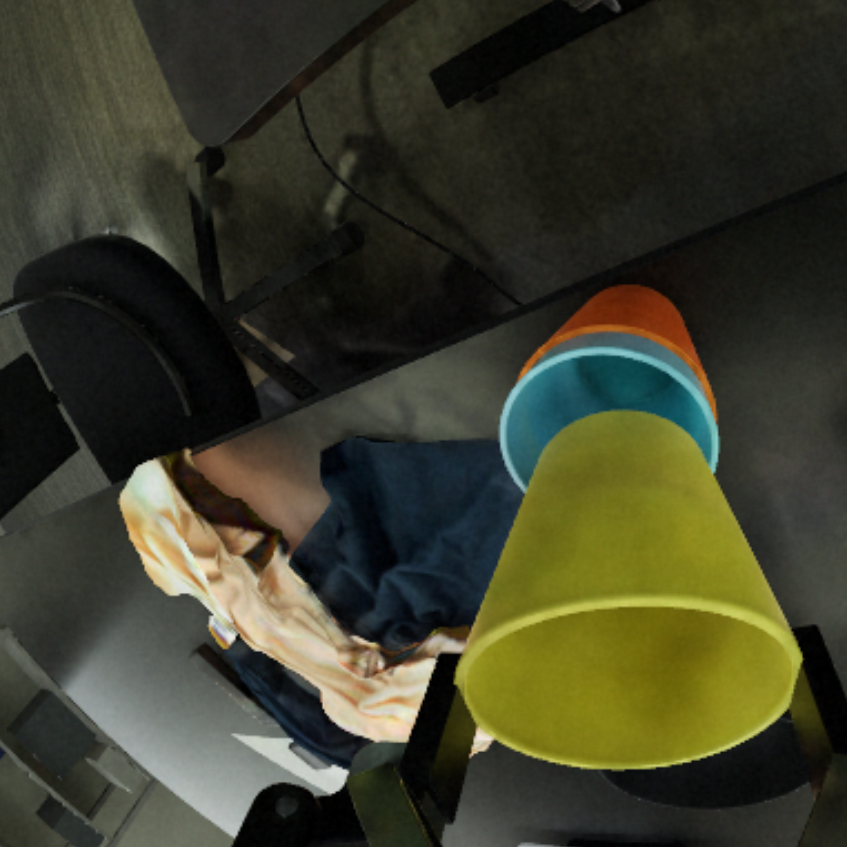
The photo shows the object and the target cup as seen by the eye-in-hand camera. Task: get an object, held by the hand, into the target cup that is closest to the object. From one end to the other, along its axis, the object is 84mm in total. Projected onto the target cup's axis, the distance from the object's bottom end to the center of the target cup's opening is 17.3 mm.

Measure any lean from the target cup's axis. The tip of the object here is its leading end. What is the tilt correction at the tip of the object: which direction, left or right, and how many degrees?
Right, 8.0°

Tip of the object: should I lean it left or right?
Right.

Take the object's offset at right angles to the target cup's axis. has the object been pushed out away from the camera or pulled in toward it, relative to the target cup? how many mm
pulled in toward the camera, 1 mm

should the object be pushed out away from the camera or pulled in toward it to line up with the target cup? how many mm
pushed out away from the camera, 1 mm
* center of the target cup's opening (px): [606, 449]
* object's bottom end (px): [620, 478]
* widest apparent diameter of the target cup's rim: 208 px
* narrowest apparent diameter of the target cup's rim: 171 px
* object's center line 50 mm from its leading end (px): [626, 595]
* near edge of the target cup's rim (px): [623, 356]
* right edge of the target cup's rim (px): [709, 467]
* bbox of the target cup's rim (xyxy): [505, 354, 711, 528]
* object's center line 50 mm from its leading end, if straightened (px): [600, 589]
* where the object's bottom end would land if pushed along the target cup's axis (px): [625, 449]
